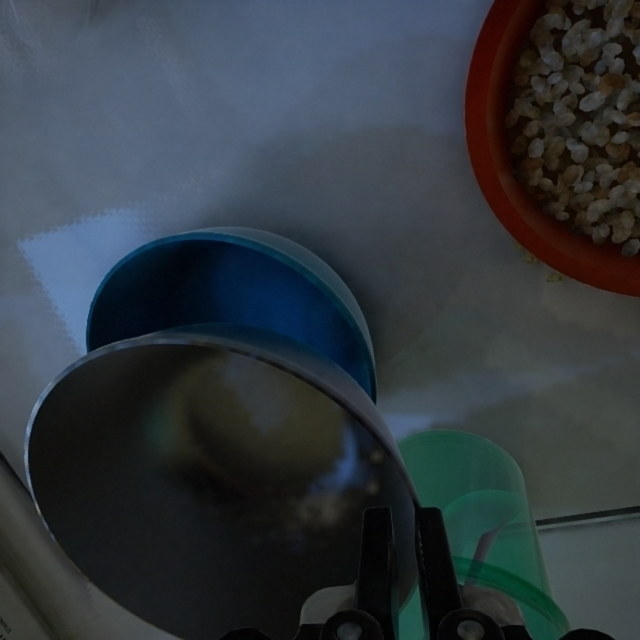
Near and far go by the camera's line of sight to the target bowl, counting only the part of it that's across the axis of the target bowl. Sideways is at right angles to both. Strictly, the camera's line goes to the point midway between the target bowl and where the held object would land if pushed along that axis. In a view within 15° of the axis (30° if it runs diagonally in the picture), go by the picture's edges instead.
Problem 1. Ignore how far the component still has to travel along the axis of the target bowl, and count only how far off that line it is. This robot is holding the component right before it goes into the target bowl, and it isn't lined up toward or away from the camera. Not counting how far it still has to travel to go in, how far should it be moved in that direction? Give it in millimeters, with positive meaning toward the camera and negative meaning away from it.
+5.2 mm
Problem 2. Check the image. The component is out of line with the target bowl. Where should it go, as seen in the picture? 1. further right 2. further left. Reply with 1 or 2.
2
